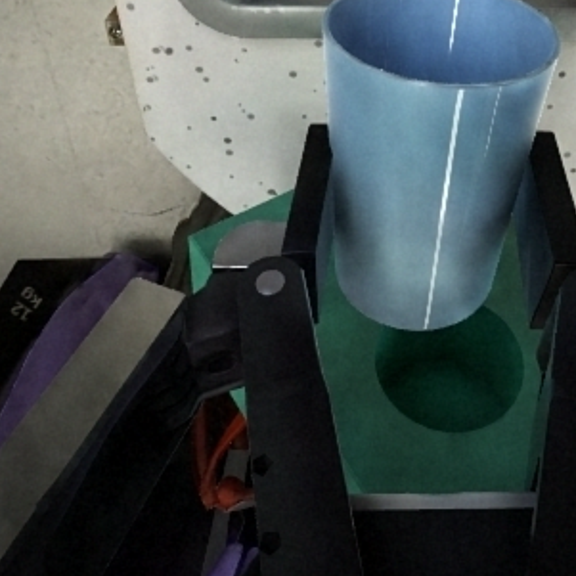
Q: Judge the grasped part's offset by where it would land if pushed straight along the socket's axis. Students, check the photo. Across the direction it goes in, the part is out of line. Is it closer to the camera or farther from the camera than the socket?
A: Closer
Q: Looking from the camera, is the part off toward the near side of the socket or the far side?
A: Near side
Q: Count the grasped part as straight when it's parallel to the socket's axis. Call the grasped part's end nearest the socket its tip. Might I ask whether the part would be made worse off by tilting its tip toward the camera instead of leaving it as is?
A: Yes
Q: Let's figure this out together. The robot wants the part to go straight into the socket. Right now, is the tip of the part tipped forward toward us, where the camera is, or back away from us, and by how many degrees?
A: Forward toward us, 4 degrees.
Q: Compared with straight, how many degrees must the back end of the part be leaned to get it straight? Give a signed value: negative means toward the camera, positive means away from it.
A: -4°
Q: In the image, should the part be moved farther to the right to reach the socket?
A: Yes
